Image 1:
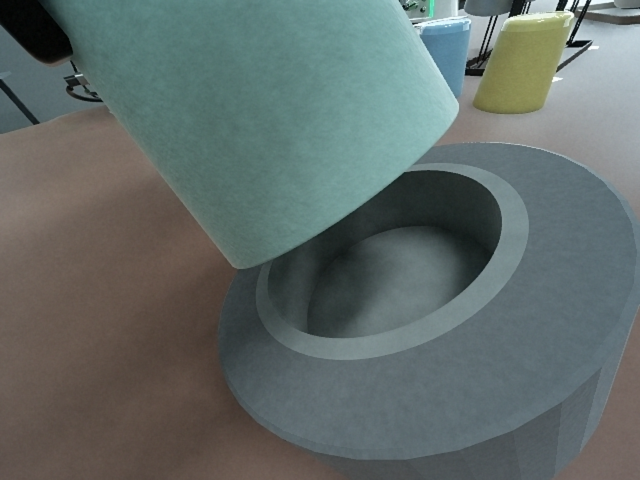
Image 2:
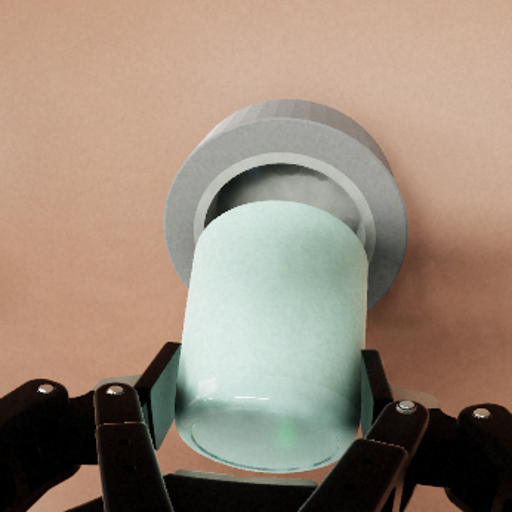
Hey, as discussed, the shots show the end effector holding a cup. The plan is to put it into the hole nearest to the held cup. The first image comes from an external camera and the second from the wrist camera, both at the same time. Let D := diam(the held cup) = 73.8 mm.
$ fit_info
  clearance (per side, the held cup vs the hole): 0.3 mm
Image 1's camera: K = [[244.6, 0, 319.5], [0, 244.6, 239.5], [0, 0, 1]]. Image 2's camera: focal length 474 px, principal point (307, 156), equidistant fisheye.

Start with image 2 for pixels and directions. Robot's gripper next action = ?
Tilt the cup's back end 3° left and 13° to the near side, pivoting on its leading end. Shift the cup 0.8 mm left and 4.0 mm to the near side. Then guide it straight in.
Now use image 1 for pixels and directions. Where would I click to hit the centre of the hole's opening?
(362, 233)
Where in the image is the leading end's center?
(329, 184)
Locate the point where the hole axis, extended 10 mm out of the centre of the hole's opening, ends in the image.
(350, 209)
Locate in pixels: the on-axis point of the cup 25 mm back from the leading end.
(278, 109)
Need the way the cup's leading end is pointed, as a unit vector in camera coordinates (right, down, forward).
[0.58, 0.75, 0.31]
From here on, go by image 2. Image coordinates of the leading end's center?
(280, 269)
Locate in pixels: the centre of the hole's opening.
(283, 240)
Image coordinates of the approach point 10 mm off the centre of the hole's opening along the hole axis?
(281, 251)
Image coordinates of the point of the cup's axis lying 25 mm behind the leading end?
(276, 314)
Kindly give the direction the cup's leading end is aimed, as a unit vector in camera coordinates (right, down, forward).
[0.02, -0.51, 0.86]
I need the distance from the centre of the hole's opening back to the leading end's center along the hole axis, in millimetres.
19.3
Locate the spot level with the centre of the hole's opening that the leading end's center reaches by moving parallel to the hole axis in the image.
(283, 248)
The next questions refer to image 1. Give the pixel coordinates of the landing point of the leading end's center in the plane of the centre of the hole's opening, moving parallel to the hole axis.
(354, 231)
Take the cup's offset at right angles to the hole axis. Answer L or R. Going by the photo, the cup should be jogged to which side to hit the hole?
R
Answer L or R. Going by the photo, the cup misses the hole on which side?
L
